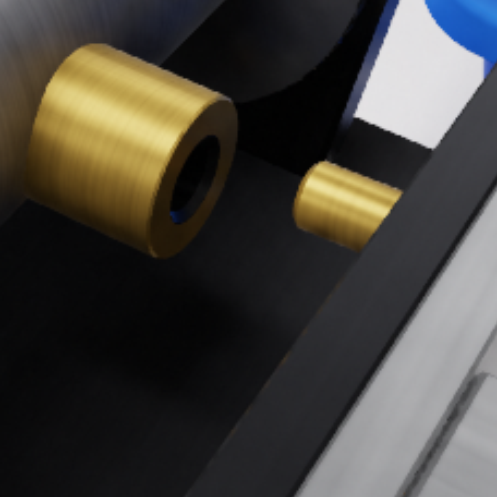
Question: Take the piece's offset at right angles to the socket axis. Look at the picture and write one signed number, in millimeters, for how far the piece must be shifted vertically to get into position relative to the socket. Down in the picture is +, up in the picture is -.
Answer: +3.9 mm
